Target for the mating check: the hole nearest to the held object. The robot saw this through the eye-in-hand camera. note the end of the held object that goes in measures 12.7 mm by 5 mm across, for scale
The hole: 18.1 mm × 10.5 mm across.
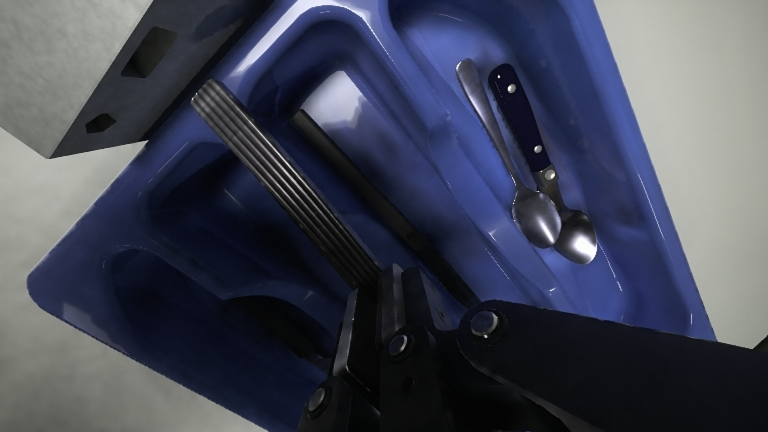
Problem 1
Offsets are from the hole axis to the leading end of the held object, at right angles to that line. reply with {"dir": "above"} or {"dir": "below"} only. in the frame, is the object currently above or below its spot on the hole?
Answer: {"dir": "above"}

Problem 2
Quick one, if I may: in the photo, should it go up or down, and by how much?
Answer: Down, 3 mm

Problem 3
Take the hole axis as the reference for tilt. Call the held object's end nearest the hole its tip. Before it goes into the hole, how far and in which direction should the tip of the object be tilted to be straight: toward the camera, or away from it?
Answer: 7° toward the camera

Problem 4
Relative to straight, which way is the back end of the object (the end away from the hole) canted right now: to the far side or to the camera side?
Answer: Camera side
